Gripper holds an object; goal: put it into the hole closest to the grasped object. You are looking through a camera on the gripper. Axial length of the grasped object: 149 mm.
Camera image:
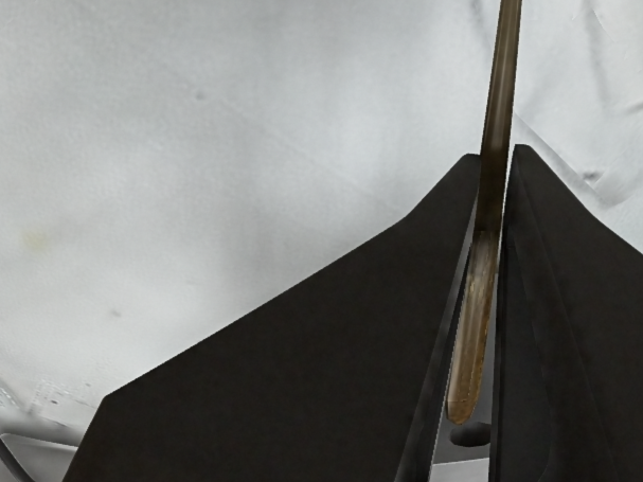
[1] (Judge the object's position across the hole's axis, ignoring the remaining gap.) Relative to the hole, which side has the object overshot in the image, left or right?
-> Left
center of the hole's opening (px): (473, 434)

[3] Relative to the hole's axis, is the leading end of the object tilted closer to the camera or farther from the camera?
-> closer

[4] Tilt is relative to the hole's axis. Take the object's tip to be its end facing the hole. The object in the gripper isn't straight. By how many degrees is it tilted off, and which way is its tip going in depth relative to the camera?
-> 8°, tip toward the camera
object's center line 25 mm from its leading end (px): (468, 353)
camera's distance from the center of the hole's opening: 13.8 cm
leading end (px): (458, 422)
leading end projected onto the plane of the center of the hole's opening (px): (456, 432)
